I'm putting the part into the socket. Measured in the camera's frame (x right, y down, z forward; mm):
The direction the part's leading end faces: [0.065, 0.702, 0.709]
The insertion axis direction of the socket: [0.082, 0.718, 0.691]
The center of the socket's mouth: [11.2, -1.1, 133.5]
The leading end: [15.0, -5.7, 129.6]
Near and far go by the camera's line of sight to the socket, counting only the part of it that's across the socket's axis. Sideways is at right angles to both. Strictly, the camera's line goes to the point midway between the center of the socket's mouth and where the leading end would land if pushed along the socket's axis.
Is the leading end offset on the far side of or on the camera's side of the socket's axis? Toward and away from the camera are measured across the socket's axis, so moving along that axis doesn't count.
far side
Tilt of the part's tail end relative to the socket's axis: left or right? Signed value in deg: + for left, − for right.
-1
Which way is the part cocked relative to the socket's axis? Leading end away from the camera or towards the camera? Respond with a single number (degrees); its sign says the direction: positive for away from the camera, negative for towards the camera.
+1
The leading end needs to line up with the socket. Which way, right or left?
left
